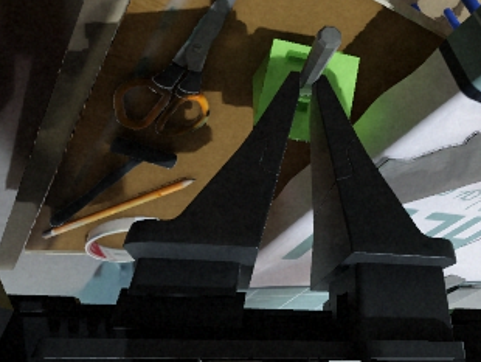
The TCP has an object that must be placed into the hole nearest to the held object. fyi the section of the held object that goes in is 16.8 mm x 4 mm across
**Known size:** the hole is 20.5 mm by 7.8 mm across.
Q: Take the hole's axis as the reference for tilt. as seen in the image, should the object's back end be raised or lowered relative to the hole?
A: it should be lowered.
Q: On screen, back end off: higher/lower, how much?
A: Higher, 4°
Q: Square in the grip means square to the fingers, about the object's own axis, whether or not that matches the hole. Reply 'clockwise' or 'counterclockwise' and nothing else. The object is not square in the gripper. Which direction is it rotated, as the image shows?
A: counterclockwise
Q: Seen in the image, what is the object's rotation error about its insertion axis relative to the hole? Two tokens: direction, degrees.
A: anticlockwise 10
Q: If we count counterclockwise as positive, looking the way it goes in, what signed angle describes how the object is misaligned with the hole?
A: 10°
